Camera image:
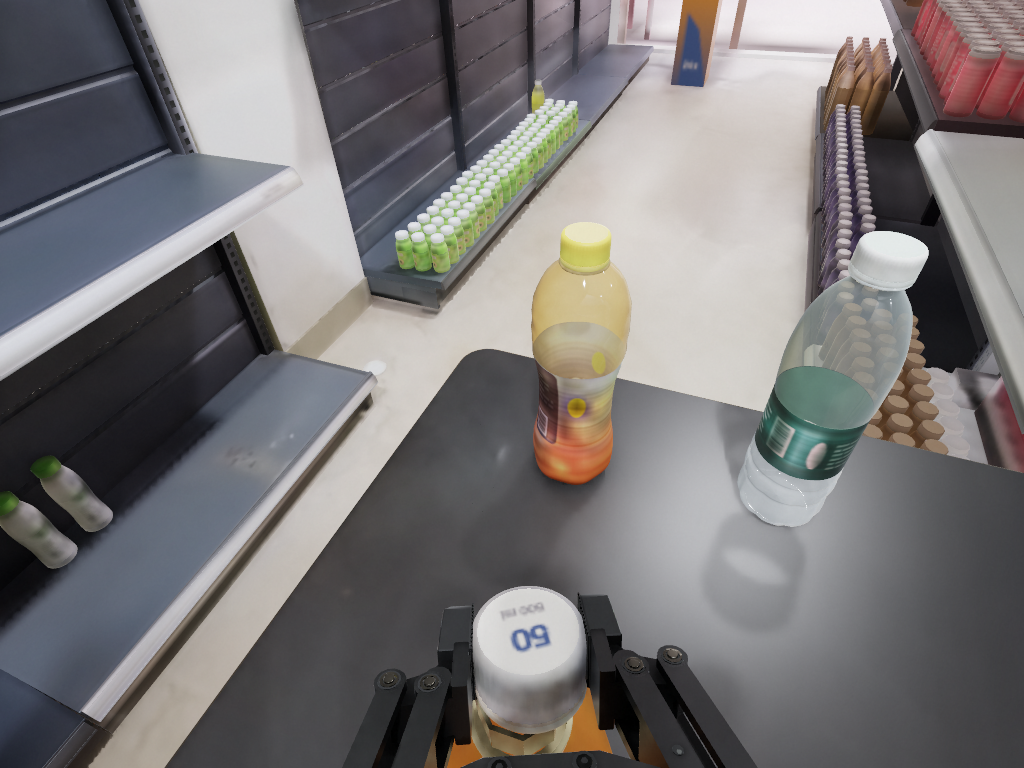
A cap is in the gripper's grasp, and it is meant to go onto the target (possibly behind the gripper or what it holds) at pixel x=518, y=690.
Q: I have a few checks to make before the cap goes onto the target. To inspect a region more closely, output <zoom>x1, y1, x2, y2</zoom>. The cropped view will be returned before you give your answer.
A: <zoom>440, 568, 640, 768</zoom>
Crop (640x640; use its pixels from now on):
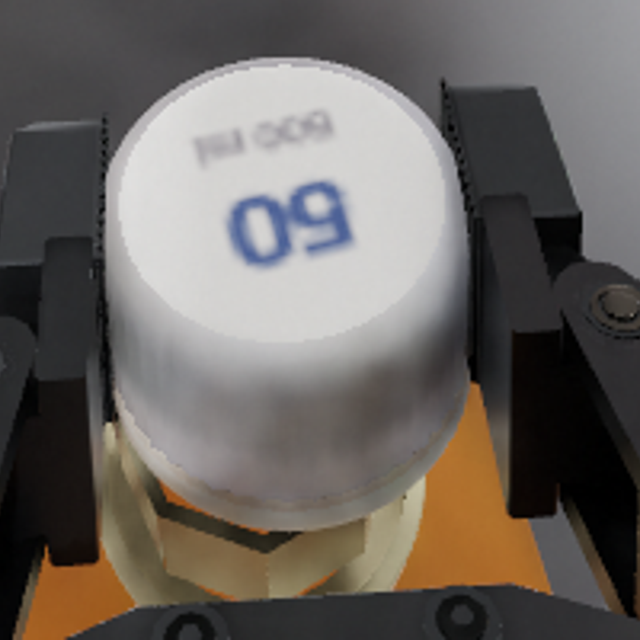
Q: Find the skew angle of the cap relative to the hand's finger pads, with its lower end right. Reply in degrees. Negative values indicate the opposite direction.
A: 0
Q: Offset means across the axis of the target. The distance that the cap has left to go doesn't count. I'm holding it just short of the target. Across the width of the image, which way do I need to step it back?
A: To the left.
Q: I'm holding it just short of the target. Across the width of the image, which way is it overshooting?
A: To the right.
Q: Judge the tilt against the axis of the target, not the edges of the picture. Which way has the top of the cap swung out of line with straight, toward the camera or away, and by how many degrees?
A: Away from the camera, 15°
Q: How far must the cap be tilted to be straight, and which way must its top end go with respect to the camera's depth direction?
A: 15 degrees, top end toward the camera
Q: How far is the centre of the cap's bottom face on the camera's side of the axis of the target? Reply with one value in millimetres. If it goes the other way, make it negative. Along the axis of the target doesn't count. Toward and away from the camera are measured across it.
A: -0.2
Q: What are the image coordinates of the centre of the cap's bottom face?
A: (290, 351)
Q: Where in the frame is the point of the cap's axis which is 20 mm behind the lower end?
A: (281, 198)
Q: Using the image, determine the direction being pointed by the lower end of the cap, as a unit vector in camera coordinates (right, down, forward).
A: [0.05, 0.89, 0.46]
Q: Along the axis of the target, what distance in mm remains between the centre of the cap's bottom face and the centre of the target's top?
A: 8.3 mm
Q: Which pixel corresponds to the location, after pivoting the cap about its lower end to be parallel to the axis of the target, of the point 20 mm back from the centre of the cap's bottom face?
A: (287, 258)
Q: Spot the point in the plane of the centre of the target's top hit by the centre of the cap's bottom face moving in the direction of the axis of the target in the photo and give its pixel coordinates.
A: (291, 385)
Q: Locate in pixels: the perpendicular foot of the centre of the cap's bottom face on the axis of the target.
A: (250, 356)
